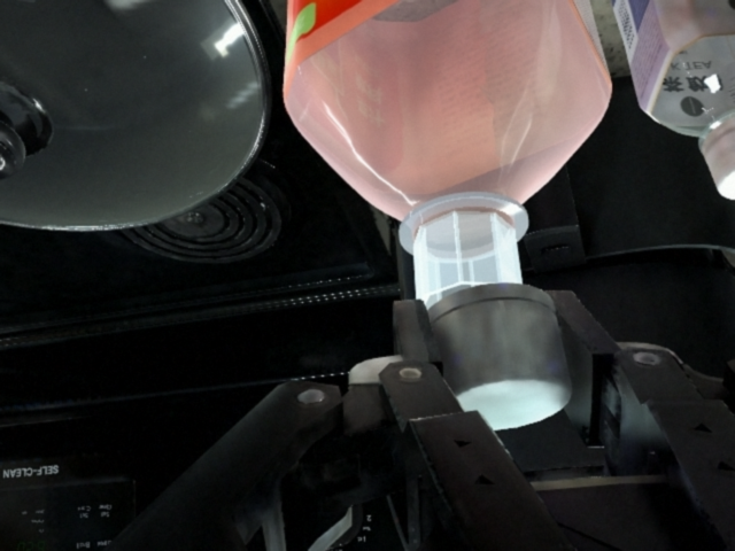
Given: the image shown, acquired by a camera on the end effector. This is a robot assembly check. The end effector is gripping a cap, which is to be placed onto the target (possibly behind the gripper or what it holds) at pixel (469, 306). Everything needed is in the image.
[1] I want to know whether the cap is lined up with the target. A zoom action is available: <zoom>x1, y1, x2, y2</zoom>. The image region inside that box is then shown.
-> <zoom>370, 200, 590, 420</zoom>
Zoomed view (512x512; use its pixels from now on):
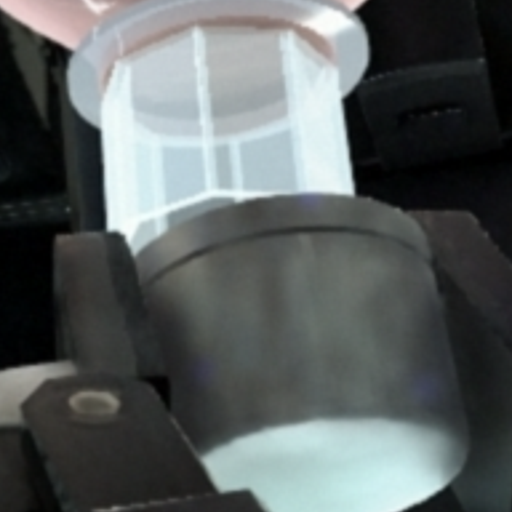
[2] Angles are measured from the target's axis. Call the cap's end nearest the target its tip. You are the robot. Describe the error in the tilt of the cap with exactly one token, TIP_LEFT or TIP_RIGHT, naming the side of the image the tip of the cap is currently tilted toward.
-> TIP_LEFT
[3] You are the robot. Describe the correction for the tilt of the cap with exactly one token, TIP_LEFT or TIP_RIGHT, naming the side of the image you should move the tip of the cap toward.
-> TIP_RIGHT
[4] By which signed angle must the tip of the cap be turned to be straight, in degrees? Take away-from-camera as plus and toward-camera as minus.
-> -5°
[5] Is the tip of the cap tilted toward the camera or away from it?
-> away
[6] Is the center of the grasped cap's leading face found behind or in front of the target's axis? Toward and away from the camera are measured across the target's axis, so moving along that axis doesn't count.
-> in front
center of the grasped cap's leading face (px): (271, 271)
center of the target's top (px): (230, 246)
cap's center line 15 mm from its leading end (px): (296, 401)
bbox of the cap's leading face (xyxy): [120, 186, 426, 344]
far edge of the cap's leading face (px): (278, 342)
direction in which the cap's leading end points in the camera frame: [-0.07, -0.82, 0.57]
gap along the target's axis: 4.1 mm
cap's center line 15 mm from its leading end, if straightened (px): (287, 408)
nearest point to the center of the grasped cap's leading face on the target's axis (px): (234, 282)
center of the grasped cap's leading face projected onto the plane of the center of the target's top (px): (267, 235)
